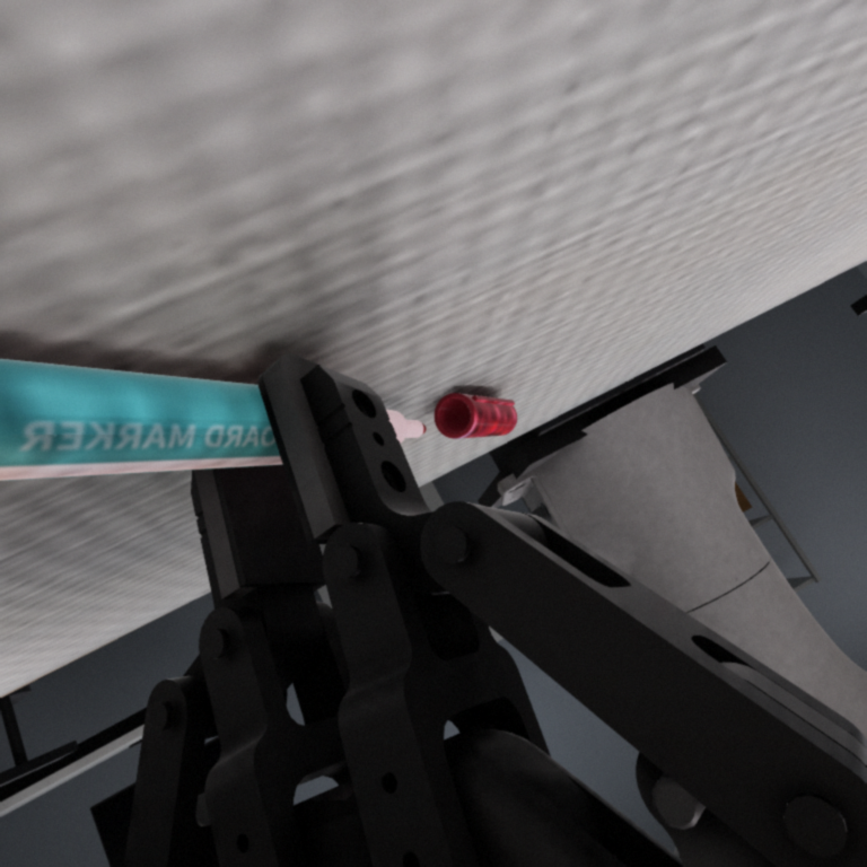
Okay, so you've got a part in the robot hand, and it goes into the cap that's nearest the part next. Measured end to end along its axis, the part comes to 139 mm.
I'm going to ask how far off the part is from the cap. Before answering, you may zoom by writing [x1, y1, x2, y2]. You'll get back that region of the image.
[390, 350, 530, 490]
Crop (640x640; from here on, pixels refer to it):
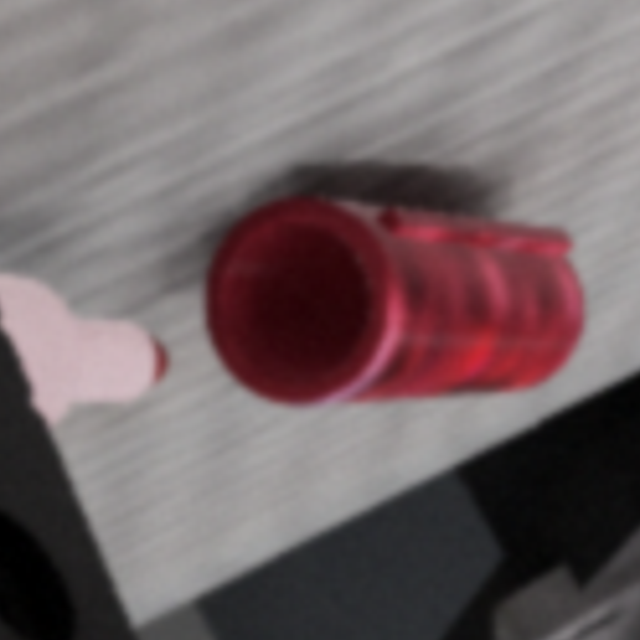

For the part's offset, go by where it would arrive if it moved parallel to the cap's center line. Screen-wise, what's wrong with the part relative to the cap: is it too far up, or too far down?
It's too far down on the screen.
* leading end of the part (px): (156, 361)
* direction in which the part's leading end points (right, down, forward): [0.45, 0.00, 0.89]
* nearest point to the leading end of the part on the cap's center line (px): (153, 295)
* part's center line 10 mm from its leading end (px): (82, 360)

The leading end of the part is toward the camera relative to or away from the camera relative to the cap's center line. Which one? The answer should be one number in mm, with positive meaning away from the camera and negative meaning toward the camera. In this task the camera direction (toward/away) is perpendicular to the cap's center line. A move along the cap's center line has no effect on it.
-0.3
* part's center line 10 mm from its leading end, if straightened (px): (83, 362)
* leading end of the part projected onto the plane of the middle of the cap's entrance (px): (297, 361)
